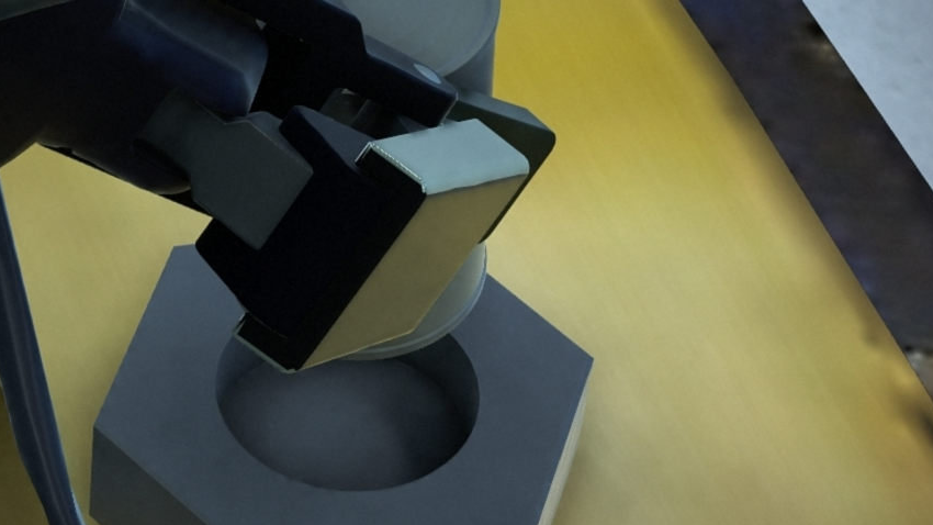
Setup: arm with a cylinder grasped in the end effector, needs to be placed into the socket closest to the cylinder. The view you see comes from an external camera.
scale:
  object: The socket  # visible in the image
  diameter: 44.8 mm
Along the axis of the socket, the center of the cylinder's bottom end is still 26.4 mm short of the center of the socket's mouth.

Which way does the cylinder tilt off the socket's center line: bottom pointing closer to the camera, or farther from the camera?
farther

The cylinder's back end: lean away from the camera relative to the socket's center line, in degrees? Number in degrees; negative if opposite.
-1.7

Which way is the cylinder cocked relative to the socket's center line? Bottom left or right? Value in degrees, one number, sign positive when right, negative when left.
+3.7

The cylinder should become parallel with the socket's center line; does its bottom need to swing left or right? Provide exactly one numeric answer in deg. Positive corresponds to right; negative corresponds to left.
-3.7

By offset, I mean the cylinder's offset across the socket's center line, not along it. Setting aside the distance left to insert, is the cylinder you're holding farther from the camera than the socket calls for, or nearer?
Farther

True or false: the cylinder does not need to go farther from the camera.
True
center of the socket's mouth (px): x=347, y=389
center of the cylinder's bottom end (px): x=356, y=262
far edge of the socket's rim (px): x=359, y=292
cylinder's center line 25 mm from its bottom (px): x=358, y=158
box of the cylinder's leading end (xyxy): [226, 167, 486, 361]
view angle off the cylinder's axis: 41.8 deg
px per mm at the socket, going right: 5.9
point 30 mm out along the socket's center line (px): x=362, y=268
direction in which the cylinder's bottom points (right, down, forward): [-0.02, 0.66, 0.75]
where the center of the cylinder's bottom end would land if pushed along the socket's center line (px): x=344, y=368
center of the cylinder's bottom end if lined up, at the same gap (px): x=360, y=283
